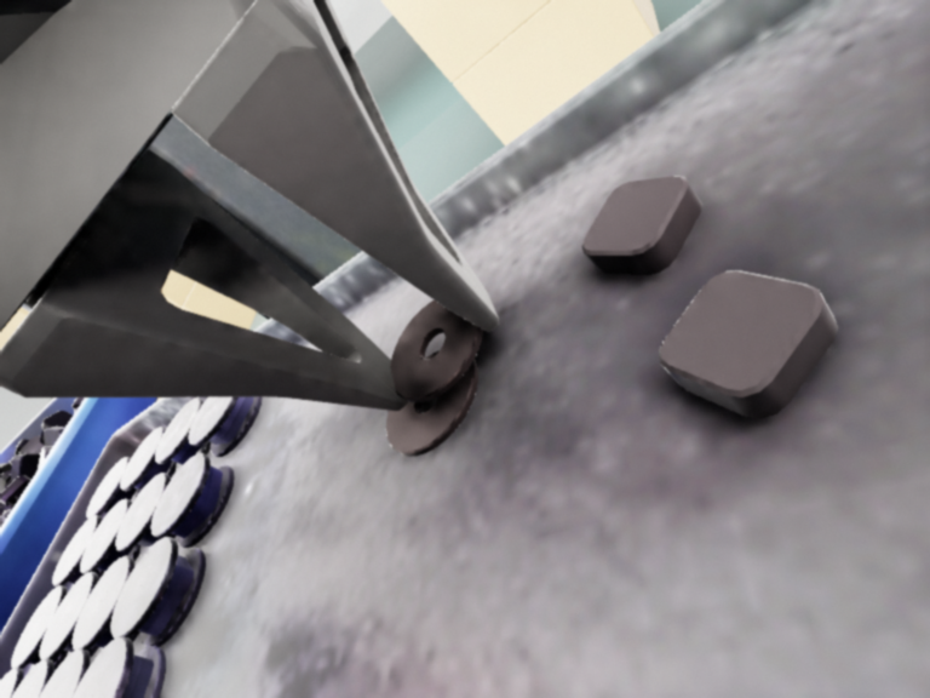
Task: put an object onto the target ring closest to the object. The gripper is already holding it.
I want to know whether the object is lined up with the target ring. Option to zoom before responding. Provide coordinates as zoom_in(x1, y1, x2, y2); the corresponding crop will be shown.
zoom_in(300, 210, 610, 520)
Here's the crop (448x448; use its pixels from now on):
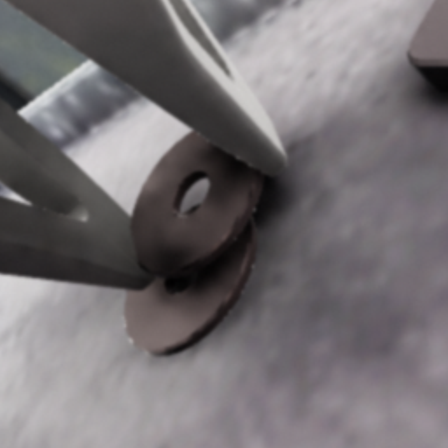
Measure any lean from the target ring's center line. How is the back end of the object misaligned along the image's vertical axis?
Tilted down
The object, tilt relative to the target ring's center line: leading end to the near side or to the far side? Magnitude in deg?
5° to the far side
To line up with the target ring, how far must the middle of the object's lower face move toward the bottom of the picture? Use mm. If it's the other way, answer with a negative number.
11.2
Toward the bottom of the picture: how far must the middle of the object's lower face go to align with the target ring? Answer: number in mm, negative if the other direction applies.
11.2
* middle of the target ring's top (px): [183, 271]
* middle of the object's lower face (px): [198, 199]
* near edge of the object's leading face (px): [244, 229]
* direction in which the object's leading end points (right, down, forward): [0.64, 0.47, 0.60]
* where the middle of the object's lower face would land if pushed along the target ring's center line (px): [216, 213]
